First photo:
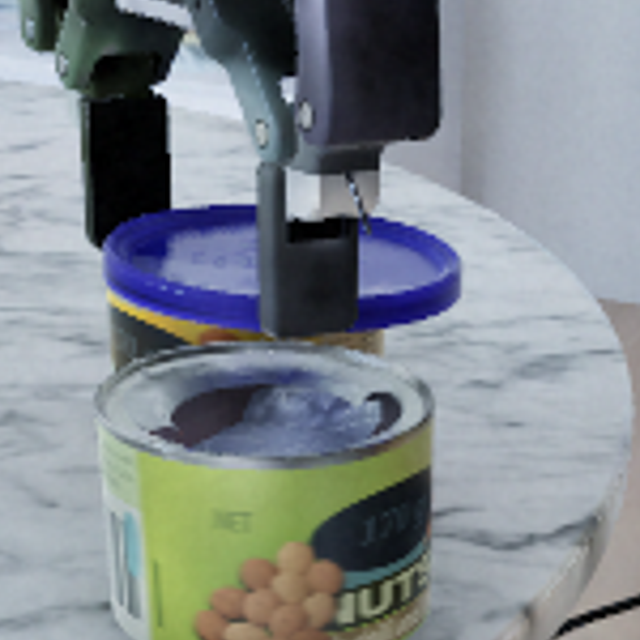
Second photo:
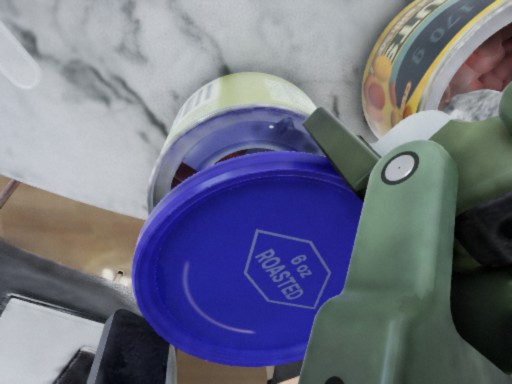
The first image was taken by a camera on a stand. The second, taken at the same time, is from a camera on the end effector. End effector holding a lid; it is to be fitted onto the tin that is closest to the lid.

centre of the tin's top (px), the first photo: [266, 394]
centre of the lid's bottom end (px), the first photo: [284, 278]
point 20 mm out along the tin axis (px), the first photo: [264, 317]
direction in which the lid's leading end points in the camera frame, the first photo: [-0.08, 0.88, 0.47]
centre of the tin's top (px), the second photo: [256, 209]
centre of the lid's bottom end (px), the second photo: [270, 269]
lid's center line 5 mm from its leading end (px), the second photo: [272, 280]
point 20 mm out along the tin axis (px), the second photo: [261, 240]
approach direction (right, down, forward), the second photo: [-0.09, -0.50, 0.86]
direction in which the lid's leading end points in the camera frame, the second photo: [-0.11, -0.53, 0.84]
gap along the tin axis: 29.6 mm
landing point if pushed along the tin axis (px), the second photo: [261, 219]
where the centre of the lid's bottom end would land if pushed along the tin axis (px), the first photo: [286, 393]
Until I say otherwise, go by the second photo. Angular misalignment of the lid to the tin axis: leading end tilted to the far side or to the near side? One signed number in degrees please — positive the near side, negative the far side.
1.9
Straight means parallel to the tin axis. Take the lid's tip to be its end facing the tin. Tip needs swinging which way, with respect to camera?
Away from the camera.
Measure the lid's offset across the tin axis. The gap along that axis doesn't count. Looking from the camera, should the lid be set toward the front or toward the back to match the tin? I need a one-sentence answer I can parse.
It should be set toward the front.
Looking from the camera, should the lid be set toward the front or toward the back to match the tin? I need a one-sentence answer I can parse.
It should be set toward the front.
